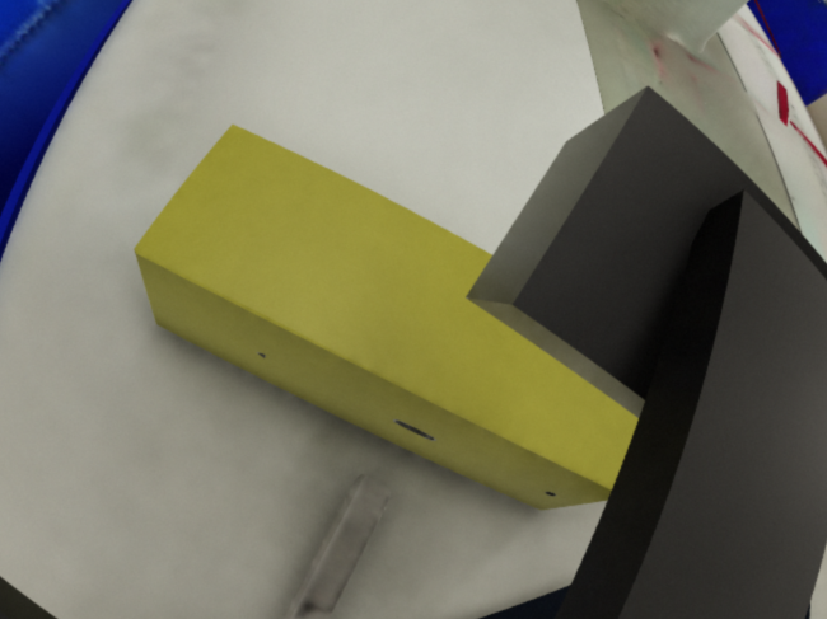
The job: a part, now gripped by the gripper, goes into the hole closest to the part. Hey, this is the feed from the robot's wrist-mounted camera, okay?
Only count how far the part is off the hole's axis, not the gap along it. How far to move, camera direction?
2.8 mm toward the camera.

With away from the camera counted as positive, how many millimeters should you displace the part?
-2.8 mm

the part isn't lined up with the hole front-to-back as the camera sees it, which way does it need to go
forward, toward the camera

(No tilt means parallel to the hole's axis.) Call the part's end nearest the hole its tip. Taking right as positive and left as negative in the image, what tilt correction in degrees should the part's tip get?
-4.3°

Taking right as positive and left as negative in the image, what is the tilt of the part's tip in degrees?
4.3°

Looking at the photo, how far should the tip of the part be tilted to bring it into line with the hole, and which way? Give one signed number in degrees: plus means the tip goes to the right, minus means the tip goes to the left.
-4.3°

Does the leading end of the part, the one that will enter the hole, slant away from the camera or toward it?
away

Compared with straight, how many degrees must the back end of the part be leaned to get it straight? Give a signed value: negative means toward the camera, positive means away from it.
+5.2°

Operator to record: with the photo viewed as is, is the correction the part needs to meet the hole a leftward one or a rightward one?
Rightward

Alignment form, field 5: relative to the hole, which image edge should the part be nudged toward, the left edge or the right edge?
Right edge
